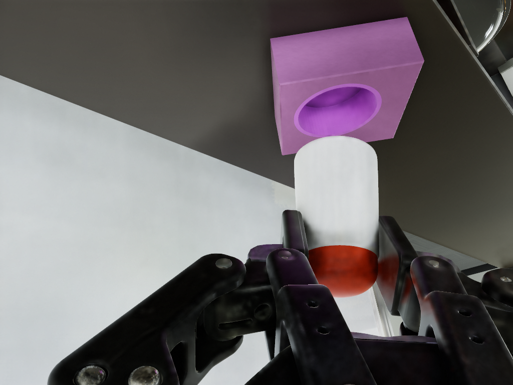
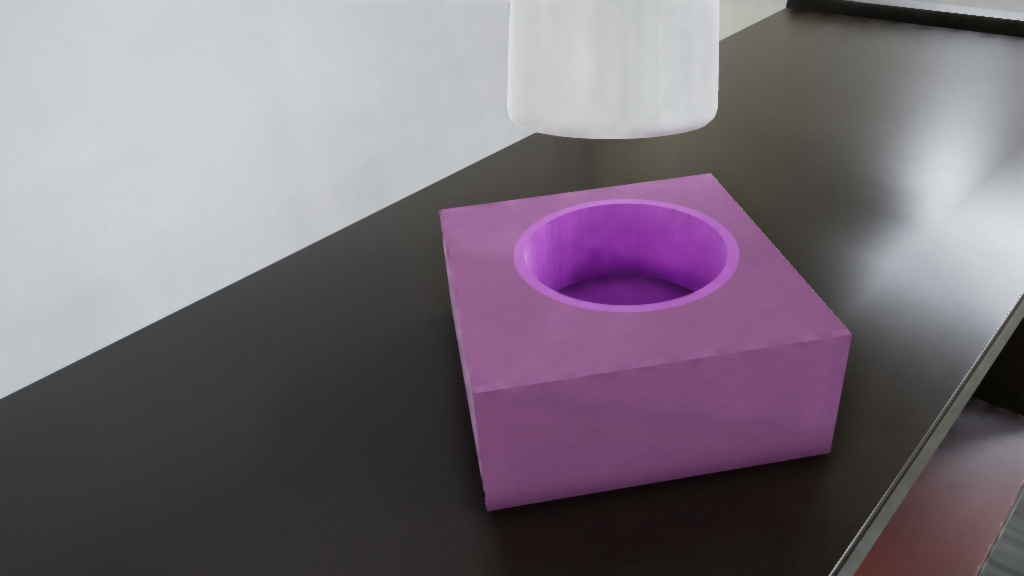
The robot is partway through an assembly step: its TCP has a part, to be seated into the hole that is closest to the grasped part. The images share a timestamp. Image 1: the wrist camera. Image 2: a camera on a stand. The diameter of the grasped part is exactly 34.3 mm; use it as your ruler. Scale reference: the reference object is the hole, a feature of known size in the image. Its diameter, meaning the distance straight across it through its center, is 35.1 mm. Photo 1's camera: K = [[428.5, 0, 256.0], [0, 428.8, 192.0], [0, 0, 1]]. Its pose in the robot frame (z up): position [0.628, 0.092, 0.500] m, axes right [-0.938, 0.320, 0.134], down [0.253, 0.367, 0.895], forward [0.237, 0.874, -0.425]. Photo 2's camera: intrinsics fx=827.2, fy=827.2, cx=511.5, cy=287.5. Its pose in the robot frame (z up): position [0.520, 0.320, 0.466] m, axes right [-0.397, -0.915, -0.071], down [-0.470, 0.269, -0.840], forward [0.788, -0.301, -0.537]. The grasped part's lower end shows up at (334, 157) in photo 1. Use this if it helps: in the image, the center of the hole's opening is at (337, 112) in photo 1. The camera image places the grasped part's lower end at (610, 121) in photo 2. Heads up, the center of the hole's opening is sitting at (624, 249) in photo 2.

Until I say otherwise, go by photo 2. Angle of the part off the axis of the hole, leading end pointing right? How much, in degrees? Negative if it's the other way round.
-1

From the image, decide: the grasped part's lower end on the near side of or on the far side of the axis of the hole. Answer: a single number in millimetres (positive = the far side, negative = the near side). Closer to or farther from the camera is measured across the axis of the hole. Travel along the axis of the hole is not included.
5.2

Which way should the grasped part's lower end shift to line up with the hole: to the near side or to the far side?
Near side

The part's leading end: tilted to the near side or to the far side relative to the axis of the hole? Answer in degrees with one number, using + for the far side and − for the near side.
-11

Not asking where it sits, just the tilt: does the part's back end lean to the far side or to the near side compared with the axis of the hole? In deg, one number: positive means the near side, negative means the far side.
-11

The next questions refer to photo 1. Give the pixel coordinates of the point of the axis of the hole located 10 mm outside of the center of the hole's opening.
(342, 131)

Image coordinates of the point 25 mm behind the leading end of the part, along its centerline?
(336, 210)

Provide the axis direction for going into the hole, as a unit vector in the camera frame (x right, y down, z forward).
[-0.13, -0.90, 0.42]

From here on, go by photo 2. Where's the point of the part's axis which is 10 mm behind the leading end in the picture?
(612, 59)

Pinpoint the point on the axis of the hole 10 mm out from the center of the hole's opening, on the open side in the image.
(624, 198)

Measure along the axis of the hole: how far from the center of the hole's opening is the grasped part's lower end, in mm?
21.6 mm

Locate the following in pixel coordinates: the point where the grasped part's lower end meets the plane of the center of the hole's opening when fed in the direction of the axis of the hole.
(611, 234)

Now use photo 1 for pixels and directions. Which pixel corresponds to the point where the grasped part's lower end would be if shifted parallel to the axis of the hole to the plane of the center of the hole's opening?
(324, 115)

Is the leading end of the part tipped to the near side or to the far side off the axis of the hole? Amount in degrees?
7° to the far side
